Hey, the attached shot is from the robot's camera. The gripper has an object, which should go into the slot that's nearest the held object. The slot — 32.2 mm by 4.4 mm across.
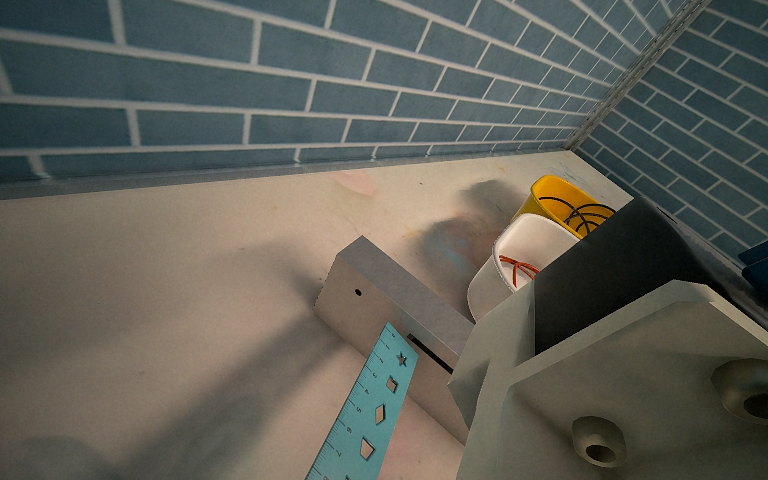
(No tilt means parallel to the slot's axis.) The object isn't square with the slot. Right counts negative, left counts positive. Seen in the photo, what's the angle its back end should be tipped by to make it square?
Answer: 9°
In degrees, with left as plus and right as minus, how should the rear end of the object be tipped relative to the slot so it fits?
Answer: +9°
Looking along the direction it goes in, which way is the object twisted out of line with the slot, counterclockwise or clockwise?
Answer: It's twisted 19° clockwise out of line.
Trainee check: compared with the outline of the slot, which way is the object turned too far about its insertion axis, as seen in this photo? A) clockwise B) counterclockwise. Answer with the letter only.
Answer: A
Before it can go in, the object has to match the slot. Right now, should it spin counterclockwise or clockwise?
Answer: counterclockwise
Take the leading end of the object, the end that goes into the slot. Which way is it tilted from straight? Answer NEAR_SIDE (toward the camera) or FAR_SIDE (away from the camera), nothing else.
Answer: FAR_SIDE
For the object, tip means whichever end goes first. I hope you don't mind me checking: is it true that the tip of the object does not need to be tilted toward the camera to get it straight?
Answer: No
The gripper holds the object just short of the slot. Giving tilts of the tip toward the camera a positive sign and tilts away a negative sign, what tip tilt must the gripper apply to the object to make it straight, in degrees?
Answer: +7°
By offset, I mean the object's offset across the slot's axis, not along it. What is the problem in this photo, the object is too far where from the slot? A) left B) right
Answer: A
